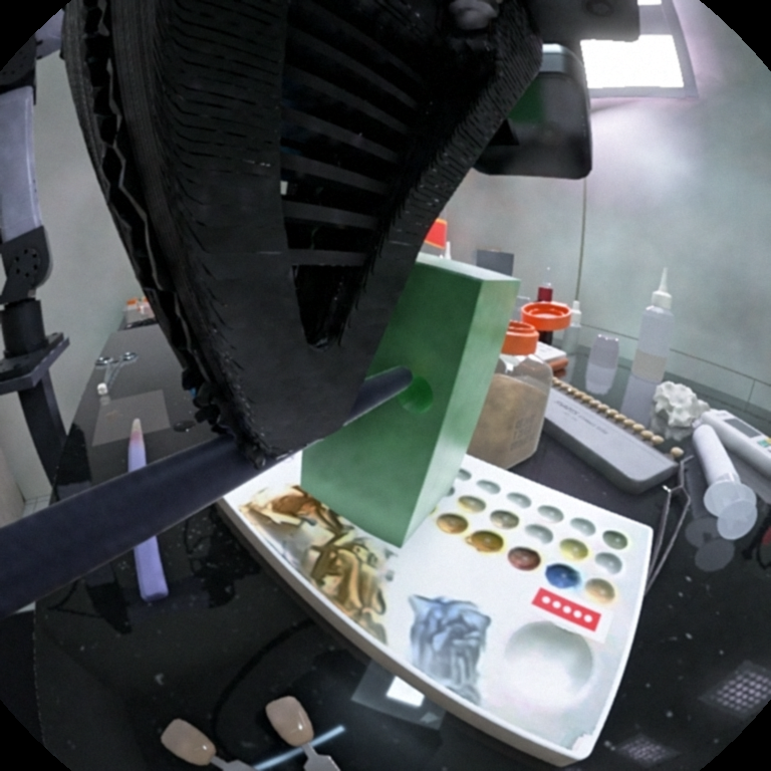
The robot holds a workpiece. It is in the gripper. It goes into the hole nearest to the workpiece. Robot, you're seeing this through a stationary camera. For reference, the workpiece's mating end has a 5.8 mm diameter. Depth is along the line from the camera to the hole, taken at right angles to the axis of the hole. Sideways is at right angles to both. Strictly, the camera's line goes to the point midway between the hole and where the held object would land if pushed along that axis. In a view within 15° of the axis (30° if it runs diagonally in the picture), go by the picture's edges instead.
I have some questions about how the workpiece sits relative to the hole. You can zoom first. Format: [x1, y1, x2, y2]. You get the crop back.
[320, 280, 480, 440]
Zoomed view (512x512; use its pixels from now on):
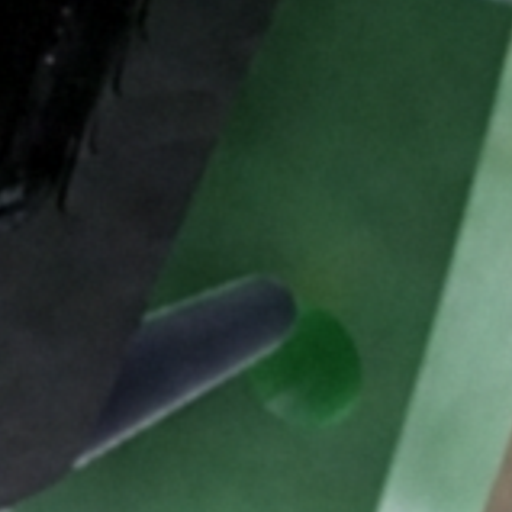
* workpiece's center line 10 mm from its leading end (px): (185, 349)

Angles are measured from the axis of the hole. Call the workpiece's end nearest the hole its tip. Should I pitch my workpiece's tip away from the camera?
Yes.

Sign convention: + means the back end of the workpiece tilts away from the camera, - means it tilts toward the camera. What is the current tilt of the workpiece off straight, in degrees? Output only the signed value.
+4

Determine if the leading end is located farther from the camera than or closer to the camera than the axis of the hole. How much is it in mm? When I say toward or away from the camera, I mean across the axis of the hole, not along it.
closer, 3.2 mm
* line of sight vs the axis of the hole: 34°
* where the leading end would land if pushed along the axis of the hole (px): (302, 291)
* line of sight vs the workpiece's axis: 37°
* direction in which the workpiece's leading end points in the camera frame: [0.59, -0.29, 0.75]
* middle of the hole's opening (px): (301, 365)

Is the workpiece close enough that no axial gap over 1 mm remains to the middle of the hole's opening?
no
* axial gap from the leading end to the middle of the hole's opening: 3.6 mm
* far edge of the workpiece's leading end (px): (253, 318)
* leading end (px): (276, 304)
